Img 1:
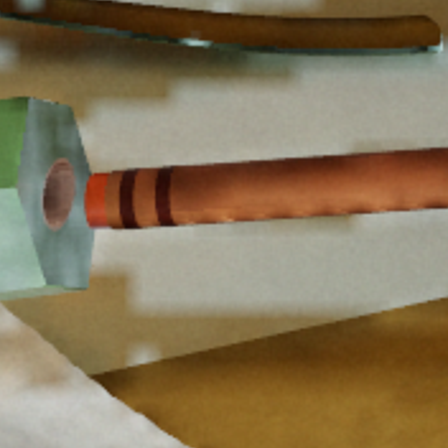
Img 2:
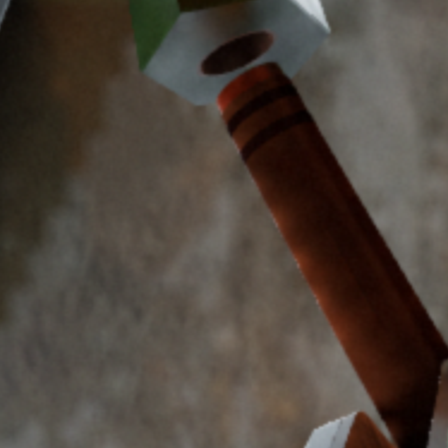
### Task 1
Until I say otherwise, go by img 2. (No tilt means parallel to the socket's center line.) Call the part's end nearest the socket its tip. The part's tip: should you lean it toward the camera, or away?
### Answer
away
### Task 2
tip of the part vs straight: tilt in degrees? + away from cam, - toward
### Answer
-3°
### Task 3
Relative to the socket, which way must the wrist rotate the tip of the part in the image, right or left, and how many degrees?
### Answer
Right, 12 degrees
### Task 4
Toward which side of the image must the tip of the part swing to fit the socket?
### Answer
Right
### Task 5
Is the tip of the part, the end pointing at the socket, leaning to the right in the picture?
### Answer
No
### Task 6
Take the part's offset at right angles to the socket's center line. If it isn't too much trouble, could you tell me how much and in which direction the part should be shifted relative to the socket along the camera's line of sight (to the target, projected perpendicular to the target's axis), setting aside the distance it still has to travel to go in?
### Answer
2 mm toward the camera
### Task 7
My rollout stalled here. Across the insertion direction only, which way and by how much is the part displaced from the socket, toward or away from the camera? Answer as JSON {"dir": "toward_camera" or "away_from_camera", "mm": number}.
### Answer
{"dir": "away_from_camera", "mm": 2}
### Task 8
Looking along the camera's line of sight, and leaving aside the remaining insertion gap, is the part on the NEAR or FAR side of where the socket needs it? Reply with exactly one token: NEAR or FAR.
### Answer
FAR
